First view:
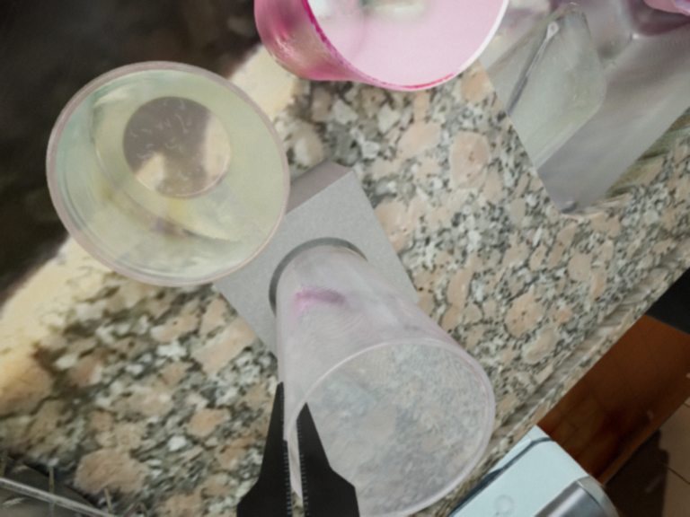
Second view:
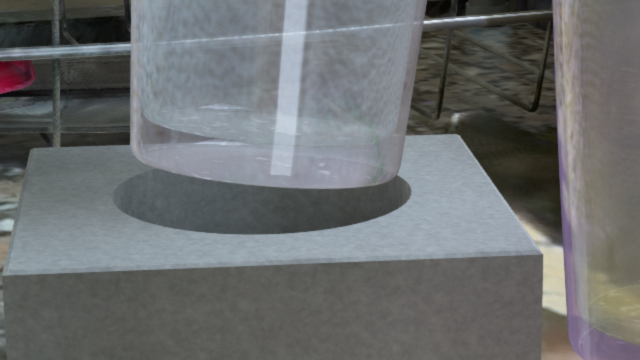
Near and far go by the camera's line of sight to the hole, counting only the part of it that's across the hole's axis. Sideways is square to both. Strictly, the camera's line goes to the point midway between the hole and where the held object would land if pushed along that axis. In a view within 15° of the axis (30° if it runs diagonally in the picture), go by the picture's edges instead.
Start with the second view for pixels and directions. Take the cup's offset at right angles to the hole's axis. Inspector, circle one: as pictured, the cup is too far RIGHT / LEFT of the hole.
Right
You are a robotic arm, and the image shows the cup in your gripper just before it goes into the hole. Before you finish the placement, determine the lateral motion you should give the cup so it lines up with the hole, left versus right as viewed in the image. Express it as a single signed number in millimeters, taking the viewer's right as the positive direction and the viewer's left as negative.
-0.6 mm
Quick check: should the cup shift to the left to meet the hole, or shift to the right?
It should shift to the left.
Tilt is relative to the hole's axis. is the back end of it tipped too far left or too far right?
right
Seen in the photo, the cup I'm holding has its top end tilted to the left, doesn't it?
No
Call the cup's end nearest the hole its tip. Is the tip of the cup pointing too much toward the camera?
Yes
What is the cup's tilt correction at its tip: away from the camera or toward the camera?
The tip needs 6.1° away from the camera.
